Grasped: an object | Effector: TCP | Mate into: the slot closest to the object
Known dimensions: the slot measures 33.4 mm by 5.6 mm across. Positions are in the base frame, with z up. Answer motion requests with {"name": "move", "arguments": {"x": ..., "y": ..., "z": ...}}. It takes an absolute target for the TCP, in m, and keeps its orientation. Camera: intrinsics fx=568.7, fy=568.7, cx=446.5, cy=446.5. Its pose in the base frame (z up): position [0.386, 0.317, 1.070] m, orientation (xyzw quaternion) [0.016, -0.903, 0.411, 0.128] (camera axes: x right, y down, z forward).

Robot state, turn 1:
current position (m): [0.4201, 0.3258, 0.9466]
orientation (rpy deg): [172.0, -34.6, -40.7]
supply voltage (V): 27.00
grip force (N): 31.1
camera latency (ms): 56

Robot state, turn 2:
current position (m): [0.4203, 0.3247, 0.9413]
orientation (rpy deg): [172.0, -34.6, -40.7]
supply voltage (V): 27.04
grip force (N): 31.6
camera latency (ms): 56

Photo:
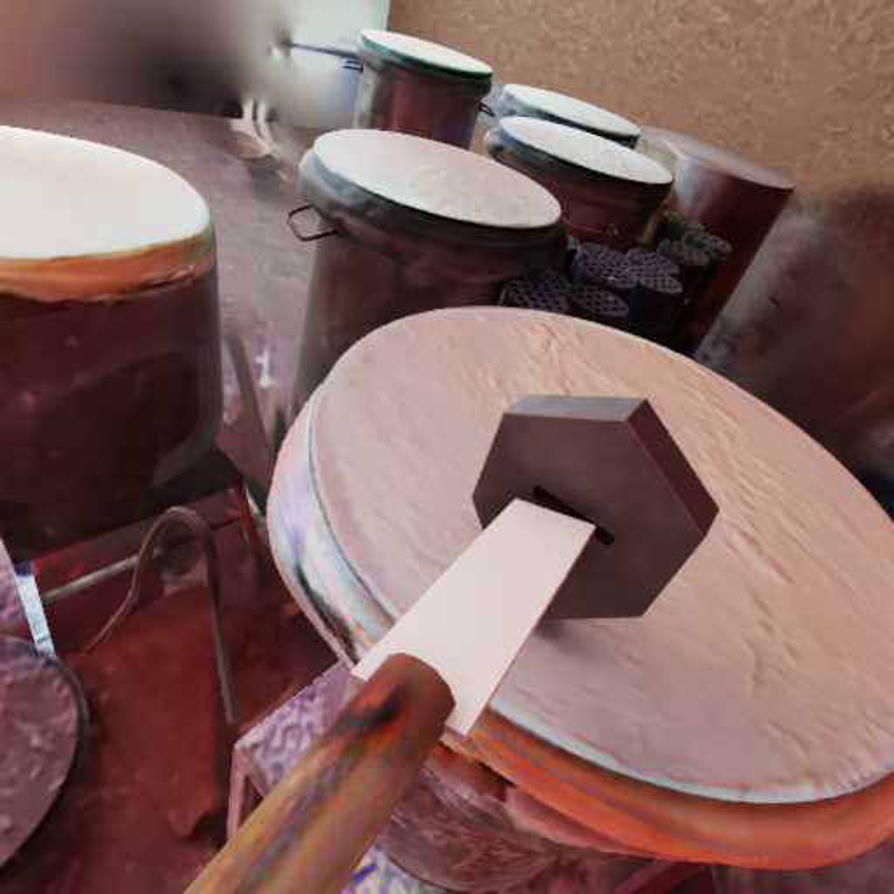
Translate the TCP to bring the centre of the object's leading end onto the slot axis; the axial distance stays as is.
{"name": "move", "arguments": {"x": 0.4167, "y": 0.3279, "z": 0.9389}}

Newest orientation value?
[172.0, -34.6, -40.7]
